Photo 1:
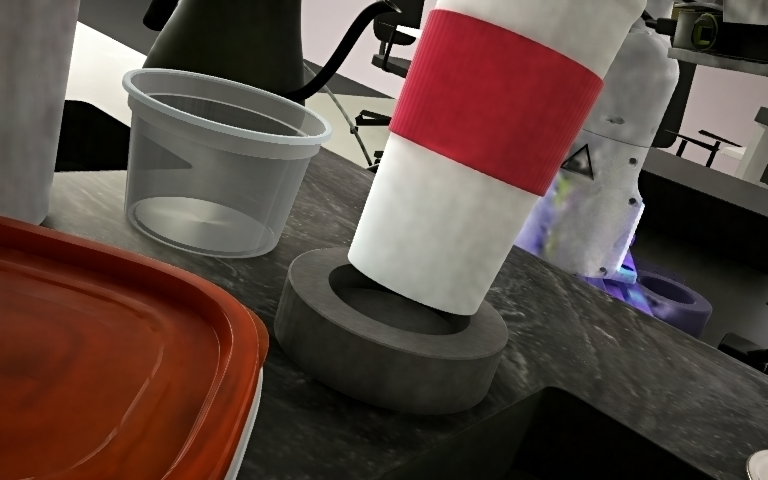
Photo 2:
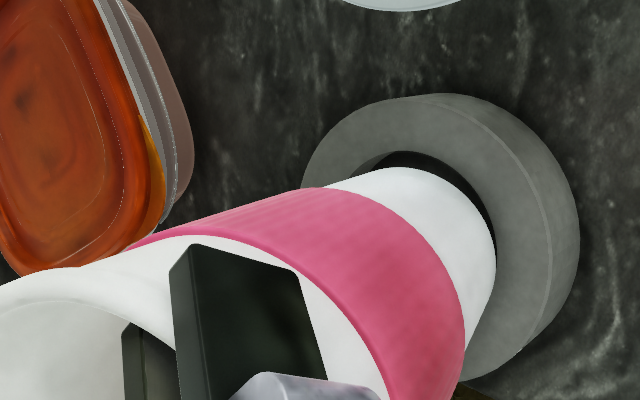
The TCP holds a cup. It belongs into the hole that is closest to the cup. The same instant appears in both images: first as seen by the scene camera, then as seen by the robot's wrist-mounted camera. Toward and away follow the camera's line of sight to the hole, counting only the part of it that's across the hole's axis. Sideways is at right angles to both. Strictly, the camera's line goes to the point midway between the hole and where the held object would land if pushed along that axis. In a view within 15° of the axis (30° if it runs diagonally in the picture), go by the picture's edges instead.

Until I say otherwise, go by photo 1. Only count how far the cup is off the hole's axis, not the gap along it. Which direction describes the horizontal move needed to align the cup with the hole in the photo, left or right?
Left
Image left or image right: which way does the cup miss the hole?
Image right
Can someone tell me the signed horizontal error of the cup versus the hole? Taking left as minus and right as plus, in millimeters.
+3.3 mm
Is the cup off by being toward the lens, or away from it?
Away from the lens, 1.9 mm.
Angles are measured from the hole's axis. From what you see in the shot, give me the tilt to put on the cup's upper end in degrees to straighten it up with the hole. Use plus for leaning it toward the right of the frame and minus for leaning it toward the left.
-5°
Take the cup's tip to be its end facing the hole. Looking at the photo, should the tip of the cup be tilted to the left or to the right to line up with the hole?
To the right.
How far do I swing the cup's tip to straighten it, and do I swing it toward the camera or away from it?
10°, away from the camera
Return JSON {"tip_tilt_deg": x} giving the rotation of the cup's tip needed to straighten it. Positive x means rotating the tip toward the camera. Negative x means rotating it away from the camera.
{"tip_tilt_deg": -10}
